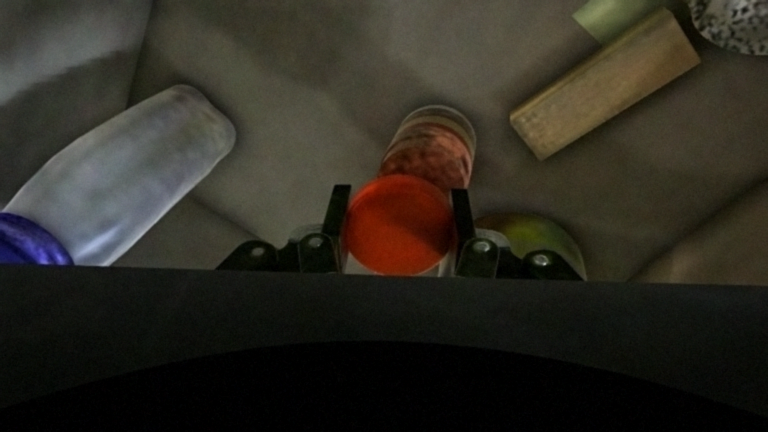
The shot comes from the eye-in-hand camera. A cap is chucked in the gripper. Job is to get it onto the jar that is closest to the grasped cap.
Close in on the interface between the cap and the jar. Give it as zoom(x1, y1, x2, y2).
zoom(300, 80, 530, 310)
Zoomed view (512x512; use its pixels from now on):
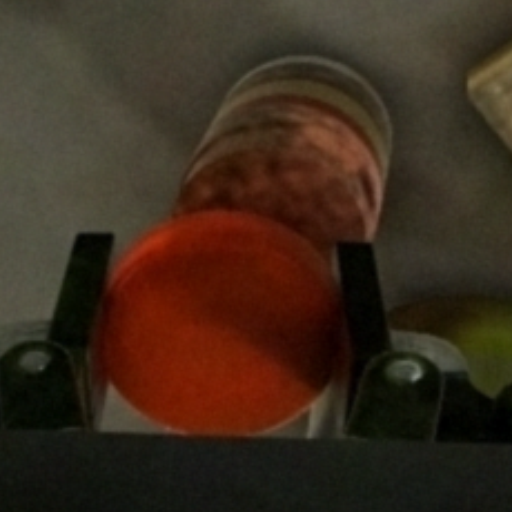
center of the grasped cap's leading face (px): (221, 314)
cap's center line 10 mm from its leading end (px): (219, 346)
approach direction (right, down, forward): [0.20, -0.55, 0.81]
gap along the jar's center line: 27.2 mm
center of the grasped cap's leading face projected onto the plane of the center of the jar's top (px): (245, 240)
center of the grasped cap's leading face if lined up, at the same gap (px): (244, 312)
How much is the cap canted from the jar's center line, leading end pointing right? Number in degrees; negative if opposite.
-8
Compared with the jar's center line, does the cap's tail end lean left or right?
right
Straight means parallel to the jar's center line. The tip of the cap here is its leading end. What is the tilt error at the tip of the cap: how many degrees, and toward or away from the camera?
2° away from the camera
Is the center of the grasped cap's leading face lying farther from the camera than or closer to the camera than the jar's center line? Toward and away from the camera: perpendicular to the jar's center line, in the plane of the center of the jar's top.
farther
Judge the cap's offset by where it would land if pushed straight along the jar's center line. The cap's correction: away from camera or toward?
Toward the camera.
